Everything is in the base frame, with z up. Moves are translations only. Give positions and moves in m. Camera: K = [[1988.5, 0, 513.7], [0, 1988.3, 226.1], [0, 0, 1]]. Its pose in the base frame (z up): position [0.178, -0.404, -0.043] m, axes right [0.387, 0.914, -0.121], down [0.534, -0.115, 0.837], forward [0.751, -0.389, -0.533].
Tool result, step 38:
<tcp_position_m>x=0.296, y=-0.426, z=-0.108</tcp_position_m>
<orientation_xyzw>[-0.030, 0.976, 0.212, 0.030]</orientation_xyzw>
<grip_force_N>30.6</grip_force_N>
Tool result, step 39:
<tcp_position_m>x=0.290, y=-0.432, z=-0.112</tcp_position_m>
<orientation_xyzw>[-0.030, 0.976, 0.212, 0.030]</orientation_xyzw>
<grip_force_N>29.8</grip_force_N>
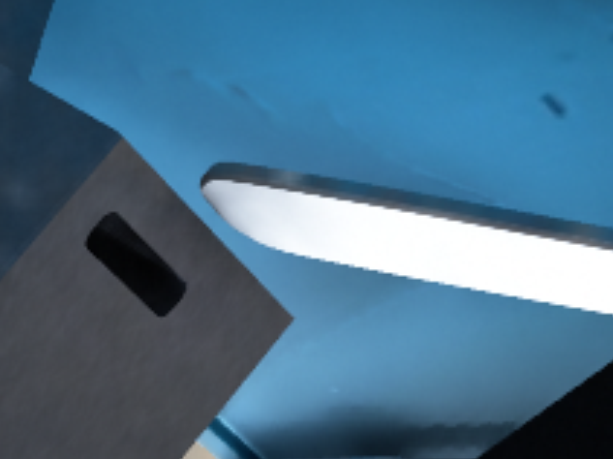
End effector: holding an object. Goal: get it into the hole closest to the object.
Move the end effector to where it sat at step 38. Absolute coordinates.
x=0.296, y=-0.426, z=-0.108
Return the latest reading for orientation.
[-0.030, 0.976, 0.212, 0.030]
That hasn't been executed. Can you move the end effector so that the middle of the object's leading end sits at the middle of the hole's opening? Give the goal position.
x=0.292, y=-0.439, z=-0.107
